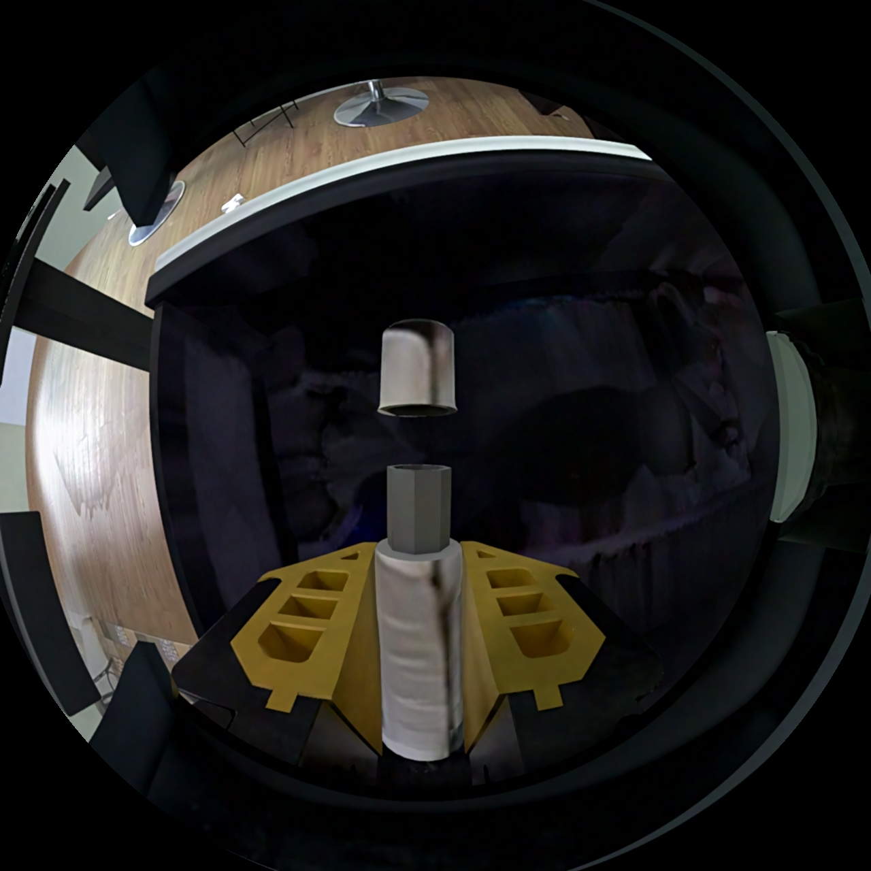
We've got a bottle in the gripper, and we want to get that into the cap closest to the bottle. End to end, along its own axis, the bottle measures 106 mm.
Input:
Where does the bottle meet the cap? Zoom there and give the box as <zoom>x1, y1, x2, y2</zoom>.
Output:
<zoom>260, 260, 690, 690</zoom>
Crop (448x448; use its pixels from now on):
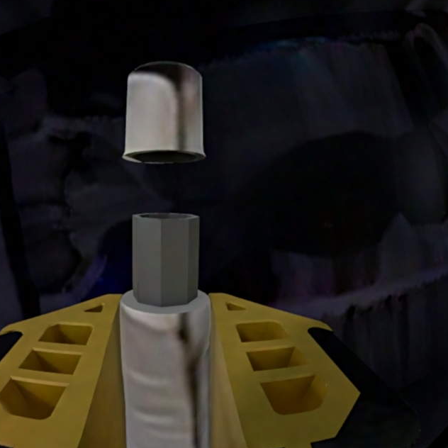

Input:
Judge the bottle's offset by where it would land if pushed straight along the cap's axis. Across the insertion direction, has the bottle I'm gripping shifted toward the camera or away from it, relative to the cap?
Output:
It has shifted toward the camera.

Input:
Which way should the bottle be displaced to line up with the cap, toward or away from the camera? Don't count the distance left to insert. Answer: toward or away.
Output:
away

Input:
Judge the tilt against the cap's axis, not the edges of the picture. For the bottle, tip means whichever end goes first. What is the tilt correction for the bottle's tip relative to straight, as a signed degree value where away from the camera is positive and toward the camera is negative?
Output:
+4°
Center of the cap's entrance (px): (164, 157)
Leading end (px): (165, 215)
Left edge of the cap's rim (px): (131, 157)
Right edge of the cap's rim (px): (197, 157)
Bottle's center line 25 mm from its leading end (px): (165, 307)
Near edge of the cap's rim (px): (164, 151)
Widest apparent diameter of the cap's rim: 66 px
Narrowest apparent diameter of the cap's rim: 11 px
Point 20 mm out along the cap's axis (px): (164, 228)
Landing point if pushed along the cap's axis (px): (165, 153)
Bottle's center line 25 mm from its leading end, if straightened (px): (166, 309)
